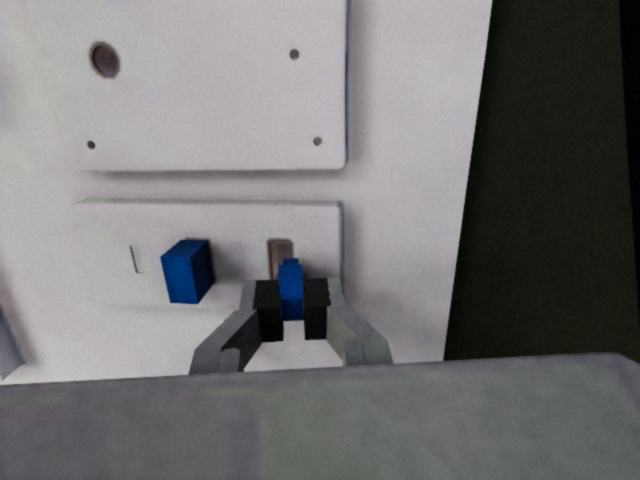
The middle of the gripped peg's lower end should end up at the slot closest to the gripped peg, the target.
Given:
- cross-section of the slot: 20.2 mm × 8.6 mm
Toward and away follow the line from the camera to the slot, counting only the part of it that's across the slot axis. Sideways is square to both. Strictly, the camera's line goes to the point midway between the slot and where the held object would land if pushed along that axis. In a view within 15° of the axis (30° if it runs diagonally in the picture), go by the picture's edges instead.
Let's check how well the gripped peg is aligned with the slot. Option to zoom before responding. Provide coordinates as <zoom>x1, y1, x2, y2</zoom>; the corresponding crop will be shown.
<zoom>240, 190, 370, 320</zoom>
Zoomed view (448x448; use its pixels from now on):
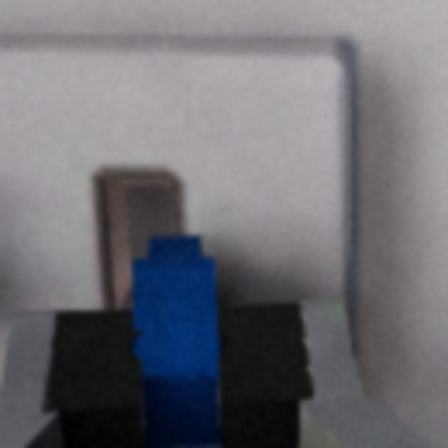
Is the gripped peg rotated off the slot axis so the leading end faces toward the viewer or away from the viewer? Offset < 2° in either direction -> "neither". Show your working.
Leading end at [178, 299]
20 mm back along its center line: [179, 386]
If it were straight, that would be at [147, 387]
The difference has a component of 10.1 px toward the viewer
At about 7.7 px/mm, that's 10.1 / 7.7 = 1.3 mm
Its back end leans asin(1.3 / 20) = 4° that way, so its leading end points away from the viewer
So: Away
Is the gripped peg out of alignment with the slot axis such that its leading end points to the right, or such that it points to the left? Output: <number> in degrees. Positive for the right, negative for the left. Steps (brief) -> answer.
Leading end at [178, 299]
20 mm back along its center line: [179, 386]
If it were straight, that would be at [147, 387]
The difference has a component of 29.3 px to the right
At about 9.12 px/mm, that's 29.3 / 9.12 = 3.2 mm
Its back end leans asin(3.2 / 20) = 9° that way, so its leading end points to the left
So: -9
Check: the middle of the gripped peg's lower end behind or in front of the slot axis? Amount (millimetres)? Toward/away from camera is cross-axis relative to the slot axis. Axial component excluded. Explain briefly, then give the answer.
Leading end at [178, 299], slot at [141, 253]
Gap along the axis ≈ 2.1 mm
Pushed straight in, it lands at [181, 291]
Its miss has a component of 20.8 px away from the viewer
Scale that way ≈ 7.01 px/mm
Offset = 20.8 / 7.01 = 3.0 mm
So: Behind, 3.0 mm
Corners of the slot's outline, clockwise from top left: [101, 177], [170, 179], [179, 325], [113, 323]
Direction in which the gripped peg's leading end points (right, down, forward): [-0.07, -0.38, 0.92]
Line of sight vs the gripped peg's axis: 28°
